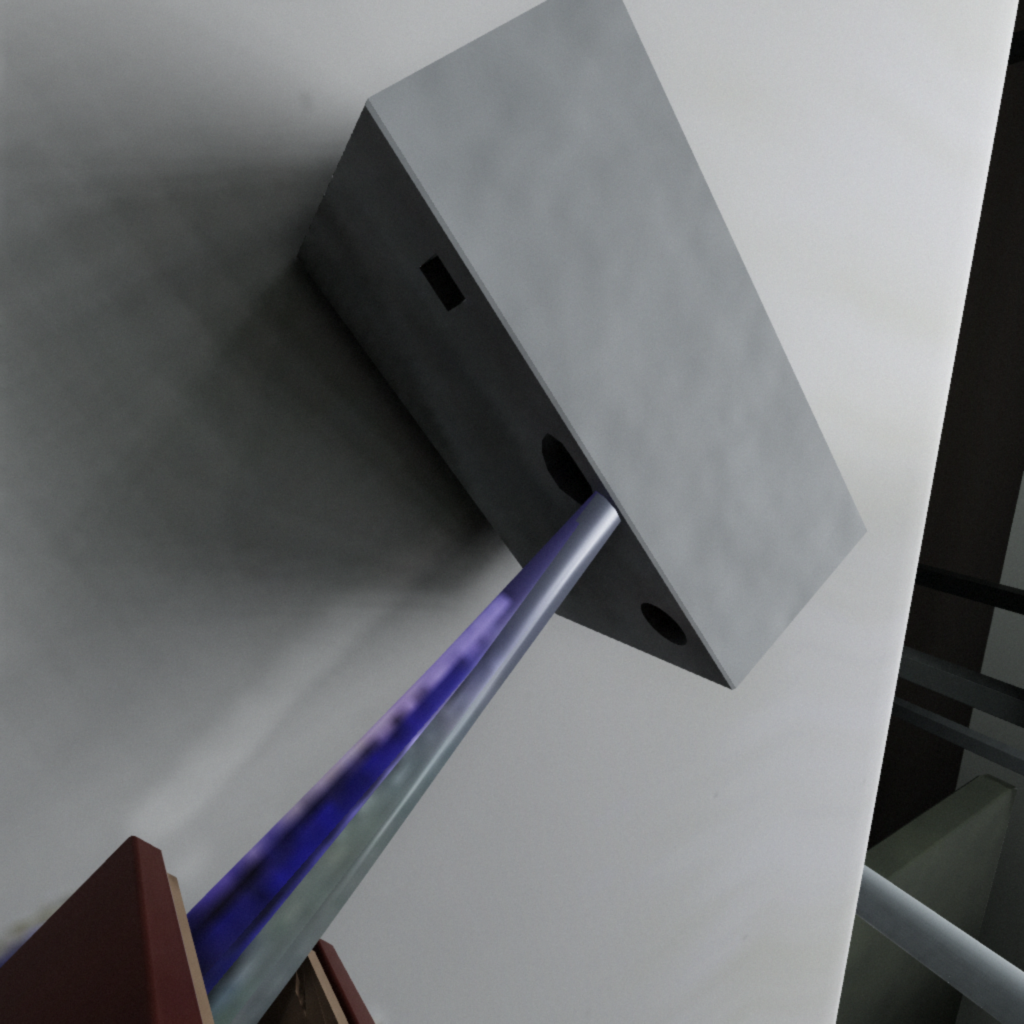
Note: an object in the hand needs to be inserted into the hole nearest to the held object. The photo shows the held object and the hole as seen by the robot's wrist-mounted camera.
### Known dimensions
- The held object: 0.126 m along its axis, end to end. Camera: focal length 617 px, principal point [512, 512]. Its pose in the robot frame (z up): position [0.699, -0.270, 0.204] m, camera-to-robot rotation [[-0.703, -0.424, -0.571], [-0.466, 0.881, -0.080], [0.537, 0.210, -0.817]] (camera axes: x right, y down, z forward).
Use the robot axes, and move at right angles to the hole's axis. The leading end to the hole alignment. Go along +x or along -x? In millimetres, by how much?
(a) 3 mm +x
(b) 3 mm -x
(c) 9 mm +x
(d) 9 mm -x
a

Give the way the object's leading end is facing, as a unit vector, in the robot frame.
[-0.33, -0.94, -0.05]

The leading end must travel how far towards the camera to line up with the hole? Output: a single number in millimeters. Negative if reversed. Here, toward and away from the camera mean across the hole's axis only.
-5

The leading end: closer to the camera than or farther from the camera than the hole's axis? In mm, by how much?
Closer, 5 mm

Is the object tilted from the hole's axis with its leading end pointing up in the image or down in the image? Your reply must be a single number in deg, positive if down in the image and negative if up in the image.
-5

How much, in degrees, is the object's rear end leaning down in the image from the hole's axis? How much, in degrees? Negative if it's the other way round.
5

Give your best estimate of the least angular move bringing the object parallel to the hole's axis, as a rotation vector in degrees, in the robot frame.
[-3, 1, -5]

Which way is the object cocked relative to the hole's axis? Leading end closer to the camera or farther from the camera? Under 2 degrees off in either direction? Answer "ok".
ok

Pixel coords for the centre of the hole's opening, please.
[565, 473]

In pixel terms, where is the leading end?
[607, 507]

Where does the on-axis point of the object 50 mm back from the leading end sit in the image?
[314, 850]

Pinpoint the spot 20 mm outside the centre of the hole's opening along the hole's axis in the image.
[456, 570]

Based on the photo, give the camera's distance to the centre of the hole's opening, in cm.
8.4 cm

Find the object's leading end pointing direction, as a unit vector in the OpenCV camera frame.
[0.64, -0.70, 0.31]

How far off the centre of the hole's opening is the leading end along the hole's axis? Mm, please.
1 mm

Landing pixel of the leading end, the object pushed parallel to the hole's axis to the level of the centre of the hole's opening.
[614, 501]
